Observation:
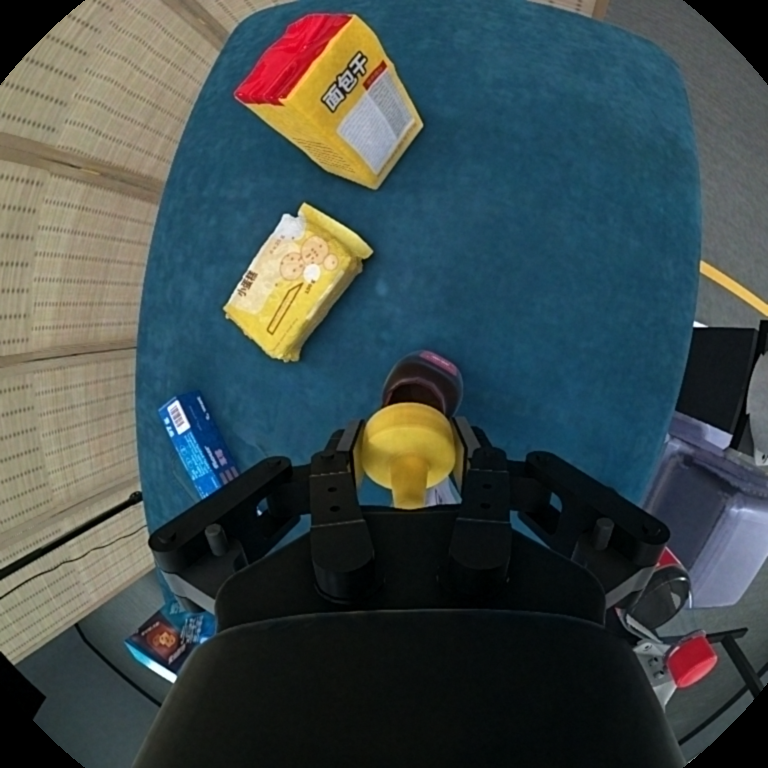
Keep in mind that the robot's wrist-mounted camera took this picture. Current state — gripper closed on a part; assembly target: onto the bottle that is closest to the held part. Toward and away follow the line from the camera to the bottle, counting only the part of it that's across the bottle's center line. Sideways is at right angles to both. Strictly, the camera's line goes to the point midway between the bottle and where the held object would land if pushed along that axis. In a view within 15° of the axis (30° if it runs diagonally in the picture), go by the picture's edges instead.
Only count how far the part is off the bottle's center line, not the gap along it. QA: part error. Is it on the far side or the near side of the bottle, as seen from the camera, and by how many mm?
Far side, 3.4 mm
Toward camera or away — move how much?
3.4 mm toward the camera.
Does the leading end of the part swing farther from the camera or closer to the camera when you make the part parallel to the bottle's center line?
farther
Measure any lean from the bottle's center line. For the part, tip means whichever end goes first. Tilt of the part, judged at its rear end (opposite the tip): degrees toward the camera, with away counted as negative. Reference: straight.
-19°
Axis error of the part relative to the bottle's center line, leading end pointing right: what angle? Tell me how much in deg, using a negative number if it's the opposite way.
-18
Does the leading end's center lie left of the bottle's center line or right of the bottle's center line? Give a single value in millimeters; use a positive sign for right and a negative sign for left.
3.7
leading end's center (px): [408, 437]
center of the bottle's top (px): [412, 412]
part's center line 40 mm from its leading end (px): [409, 508]
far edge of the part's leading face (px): [389, 464]
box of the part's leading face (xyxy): [363, 402, 452, 467]
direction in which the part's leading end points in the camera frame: [0.04, -0.55, 0.84]
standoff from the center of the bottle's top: 31.4 mm
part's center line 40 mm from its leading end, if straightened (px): [392, 471]
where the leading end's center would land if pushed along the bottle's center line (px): [415, 420]
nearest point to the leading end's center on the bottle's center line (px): [403, 427]
